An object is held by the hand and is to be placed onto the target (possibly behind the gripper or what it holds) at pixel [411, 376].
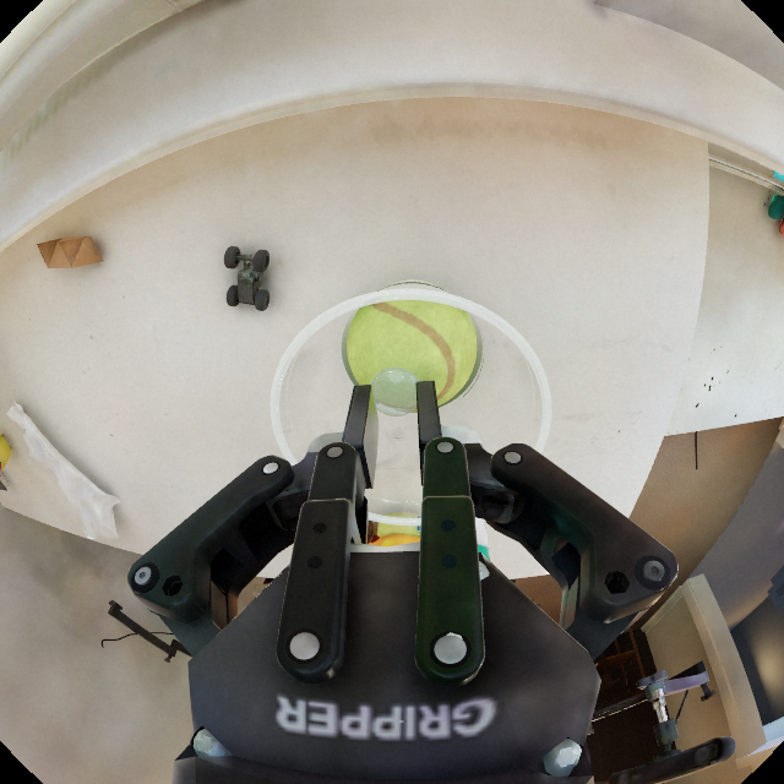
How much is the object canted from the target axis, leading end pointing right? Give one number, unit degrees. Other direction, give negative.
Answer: -1
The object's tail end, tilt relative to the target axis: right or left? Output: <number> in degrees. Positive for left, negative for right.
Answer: -1
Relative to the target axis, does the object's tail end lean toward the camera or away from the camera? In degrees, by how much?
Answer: toward, 3°
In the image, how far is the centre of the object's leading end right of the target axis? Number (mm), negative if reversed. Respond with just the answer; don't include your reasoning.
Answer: -6.1
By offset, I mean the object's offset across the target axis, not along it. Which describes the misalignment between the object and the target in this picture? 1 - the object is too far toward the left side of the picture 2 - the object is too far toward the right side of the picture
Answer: 1
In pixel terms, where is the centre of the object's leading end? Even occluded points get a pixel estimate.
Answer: (395, 388)
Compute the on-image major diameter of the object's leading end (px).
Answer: 50 px
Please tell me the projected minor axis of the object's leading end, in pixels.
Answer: 45 px
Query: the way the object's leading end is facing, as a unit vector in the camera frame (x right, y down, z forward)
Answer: [0.03, -0.47, 0.88]
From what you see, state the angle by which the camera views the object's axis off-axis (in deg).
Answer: 27°
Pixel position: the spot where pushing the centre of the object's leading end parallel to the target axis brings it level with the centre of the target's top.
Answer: (396, 376)
